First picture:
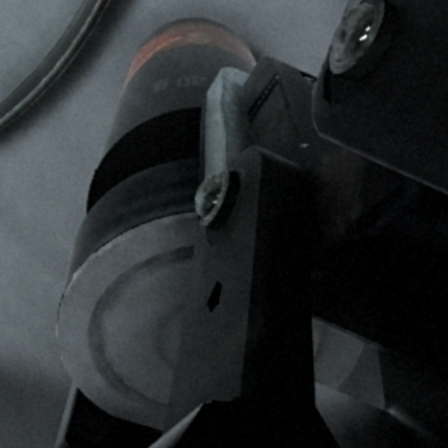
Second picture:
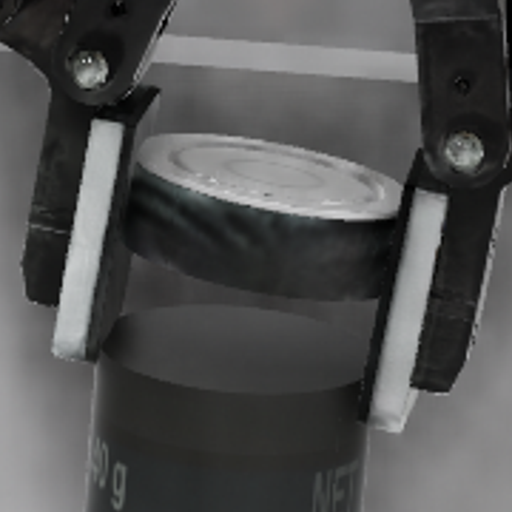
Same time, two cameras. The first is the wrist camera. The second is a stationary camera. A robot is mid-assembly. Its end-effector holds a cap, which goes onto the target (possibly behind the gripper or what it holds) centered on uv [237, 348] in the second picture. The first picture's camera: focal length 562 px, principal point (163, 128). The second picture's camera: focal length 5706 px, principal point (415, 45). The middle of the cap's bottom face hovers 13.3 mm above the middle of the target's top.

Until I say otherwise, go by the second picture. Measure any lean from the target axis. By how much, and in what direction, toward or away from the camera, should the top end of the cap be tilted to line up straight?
4° toward the camera
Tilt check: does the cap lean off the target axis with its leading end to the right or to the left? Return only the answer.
Left
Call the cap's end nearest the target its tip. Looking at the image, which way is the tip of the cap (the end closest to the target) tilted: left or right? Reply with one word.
left
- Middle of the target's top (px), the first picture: (202, 217)
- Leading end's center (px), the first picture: (204, 272)
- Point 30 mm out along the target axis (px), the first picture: (212, 341)
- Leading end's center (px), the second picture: (257, 259)
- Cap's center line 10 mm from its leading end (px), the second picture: (270, 192)
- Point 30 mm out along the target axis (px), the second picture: (254, 147)
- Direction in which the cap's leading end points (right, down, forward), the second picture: [-0.19, 0.96, 0.19]
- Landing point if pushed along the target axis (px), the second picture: (249, 348)
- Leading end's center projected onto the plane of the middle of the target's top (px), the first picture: (201, 227)
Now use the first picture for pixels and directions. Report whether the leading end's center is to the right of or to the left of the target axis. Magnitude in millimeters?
Left, 0.4 mm
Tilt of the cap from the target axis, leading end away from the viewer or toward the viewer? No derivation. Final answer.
Toward
